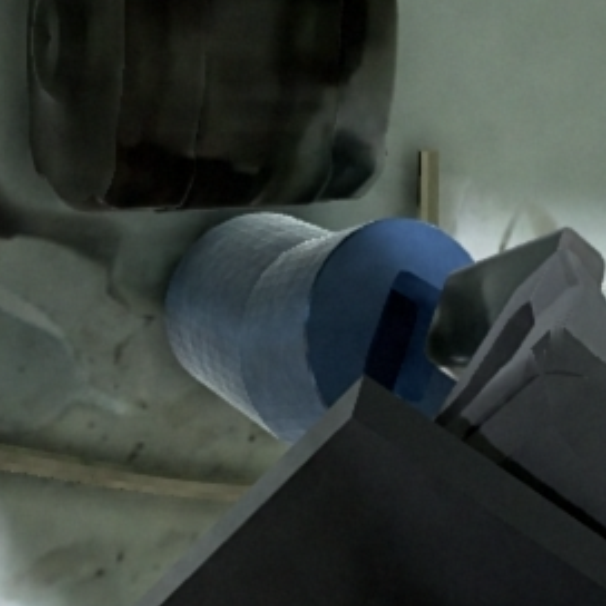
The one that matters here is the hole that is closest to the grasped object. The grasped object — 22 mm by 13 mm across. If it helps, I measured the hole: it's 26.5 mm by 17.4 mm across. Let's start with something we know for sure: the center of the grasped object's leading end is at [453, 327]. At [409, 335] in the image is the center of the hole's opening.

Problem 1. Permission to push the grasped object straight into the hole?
No. Swing the grasped object's back end 7.2 degrees toward the bottom of the picture and 6.9 degrees nearer to the camera, pivoting on its leading end. Turn it 6.2 degrees anticlockwise, as seen from its back end. Then slide it straight in.

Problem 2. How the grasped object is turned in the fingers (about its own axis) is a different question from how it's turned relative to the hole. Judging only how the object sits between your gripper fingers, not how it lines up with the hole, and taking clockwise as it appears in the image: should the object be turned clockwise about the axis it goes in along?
Yes

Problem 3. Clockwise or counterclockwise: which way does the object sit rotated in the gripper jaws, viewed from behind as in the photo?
Counterclockwise

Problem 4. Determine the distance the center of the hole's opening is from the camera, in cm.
25.6 cm

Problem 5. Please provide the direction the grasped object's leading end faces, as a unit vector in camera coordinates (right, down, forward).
[-0.67, 0.35, 0.65]

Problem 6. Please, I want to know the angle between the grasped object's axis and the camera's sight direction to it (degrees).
44.7

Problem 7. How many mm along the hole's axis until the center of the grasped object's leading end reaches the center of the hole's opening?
15.9 mm

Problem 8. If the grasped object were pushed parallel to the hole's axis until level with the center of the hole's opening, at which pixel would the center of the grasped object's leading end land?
[410, 334]

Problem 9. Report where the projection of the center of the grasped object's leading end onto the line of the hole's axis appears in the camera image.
[452, 329]

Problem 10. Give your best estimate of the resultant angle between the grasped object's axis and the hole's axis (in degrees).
10.0
